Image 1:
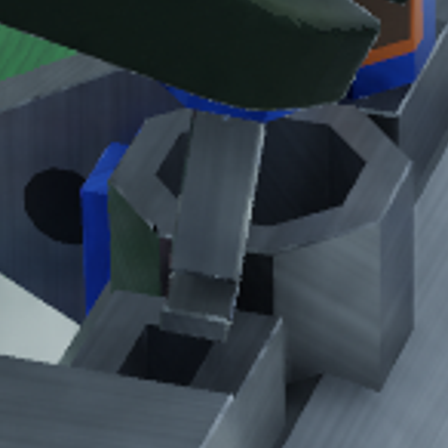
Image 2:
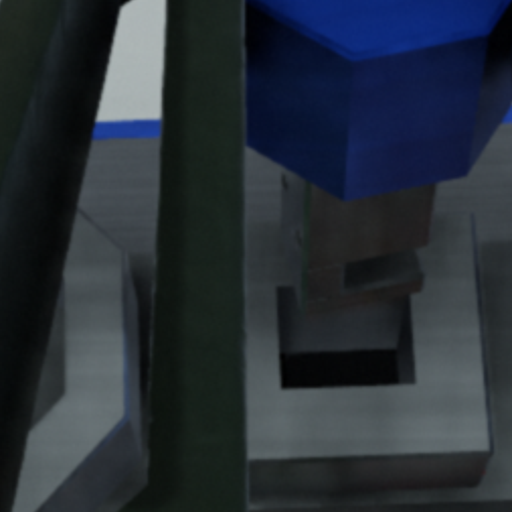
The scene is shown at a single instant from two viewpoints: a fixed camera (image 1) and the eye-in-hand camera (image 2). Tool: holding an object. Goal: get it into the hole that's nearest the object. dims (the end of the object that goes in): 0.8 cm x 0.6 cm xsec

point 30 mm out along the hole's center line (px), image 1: [157, 63]
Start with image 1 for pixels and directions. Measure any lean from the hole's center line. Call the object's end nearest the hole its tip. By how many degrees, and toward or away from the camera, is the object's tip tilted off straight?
4 degrees, away from the camera.
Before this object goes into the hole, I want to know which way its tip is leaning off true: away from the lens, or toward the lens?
Away from the lens
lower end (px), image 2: [351, 262]
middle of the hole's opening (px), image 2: [345, 334]
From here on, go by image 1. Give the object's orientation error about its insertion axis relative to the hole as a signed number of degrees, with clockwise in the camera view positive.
-10°
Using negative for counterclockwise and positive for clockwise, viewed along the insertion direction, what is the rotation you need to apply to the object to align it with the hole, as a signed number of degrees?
+10°
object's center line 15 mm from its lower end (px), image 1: [220, 172]
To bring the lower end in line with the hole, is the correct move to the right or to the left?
left
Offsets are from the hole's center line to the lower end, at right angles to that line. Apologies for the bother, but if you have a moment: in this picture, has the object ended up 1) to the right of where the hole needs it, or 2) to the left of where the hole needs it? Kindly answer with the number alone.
1
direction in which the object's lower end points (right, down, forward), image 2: [0.03, 0.56, 0.83]
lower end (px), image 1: [198, 310]
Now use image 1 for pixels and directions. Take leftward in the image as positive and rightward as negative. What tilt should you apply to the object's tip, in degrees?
-8°
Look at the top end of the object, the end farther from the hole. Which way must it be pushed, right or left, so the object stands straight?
Left
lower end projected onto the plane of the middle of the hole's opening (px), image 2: [349, 285]
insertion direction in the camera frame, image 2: [0.04, 0.42, 0.91]
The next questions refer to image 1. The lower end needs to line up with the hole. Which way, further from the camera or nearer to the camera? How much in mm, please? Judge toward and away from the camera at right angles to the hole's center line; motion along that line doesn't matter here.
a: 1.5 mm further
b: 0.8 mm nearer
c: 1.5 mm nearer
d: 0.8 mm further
a
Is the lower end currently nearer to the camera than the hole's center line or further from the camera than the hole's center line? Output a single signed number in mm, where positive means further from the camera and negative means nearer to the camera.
-1.5
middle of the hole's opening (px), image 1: [166, 356]
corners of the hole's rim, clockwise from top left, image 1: [146, 323], [218, 335], [187, 390], [113, 377]
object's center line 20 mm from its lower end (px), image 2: [363, 114]
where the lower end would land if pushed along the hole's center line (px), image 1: [199, 365]
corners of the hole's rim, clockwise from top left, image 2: [275, 285], [409, 280], [416, 384], [280, 390]
